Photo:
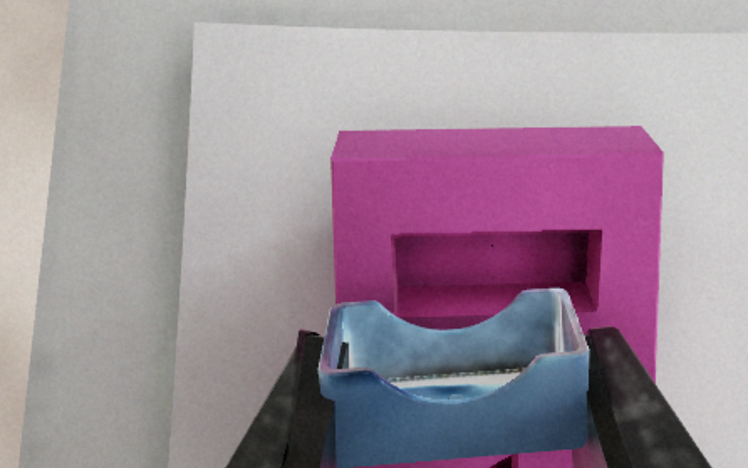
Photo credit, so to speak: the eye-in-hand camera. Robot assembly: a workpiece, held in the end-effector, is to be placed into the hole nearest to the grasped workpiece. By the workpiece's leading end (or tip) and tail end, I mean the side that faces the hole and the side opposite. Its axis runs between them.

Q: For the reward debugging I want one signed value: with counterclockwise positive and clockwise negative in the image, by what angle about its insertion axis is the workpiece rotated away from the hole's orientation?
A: 2°
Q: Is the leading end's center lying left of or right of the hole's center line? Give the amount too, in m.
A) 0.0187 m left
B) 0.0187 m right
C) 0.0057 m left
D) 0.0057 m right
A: C
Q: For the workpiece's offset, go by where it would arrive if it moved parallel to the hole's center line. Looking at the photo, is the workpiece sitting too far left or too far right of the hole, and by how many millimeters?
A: Too far left, 5.7 mm
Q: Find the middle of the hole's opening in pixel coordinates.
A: (497, 273)
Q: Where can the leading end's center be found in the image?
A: (451, 337)
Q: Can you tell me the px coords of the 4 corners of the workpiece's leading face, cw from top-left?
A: (330, 302), (566, 286), (568, 371), (337, 389)
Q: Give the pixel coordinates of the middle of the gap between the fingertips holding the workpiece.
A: (454, 327)
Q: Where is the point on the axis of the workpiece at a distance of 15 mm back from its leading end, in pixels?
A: (457, 410)
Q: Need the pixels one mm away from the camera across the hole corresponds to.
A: 8.1
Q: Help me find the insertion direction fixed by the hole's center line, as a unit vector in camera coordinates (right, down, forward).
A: [-0.08, -0.21, 0.97]
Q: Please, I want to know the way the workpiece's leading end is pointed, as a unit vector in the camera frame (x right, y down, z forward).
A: [-0.09, -0.21, 0.97]
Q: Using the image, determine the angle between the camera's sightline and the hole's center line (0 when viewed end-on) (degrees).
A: 22 degrees
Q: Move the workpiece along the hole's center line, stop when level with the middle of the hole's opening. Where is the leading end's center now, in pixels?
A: (447, 275)
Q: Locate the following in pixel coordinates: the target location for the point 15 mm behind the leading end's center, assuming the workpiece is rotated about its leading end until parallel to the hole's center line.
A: (456, 411)
